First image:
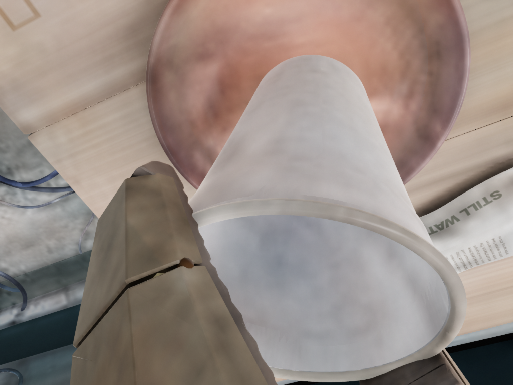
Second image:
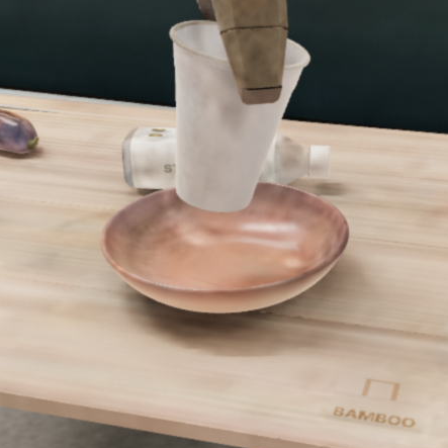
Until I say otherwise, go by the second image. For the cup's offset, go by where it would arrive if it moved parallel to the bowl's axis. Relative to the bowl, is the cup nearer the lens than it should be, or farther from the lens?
Nearer

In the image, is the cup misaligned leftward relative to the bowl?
Yes

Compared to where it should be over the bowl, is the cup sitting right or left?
left

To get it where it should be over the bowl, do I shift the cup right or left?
right

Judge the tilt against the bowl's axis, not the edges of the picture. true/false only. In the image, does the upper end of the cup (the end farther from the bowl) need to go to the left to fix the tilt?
true

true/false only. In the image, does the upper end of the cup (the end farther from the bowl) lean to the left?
false
